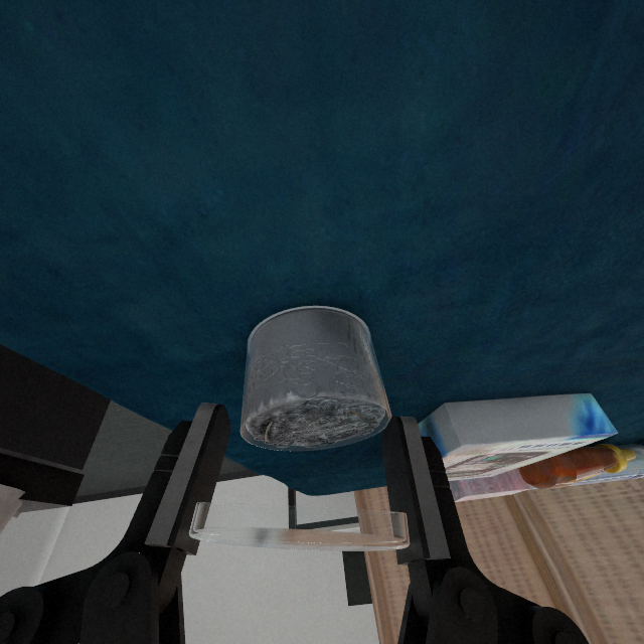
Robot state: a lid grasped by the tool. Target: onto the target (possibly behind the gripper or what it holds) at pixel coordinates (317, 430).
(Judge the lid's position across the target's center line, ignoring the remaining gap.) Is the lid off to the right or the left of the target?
It's off to the left.
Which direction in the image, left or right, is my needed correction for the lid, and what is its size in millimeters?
Right, 6.8 mm
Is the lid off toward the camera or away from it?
toward
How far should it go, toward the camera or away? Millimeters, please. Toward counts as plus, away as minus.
-10.5 mm
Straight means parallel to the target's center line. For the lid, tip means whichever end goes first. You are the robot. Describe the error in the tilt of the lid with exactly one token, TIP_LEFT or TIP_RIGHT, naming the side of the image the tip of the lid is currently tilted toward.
TIP_RIGHT
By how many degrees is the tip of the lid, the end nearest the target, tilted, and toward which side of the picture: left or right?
8° to the right
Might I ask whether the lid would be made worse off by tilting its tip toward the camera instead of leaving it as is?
Yes
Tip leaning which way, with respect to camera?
Toward the camera.
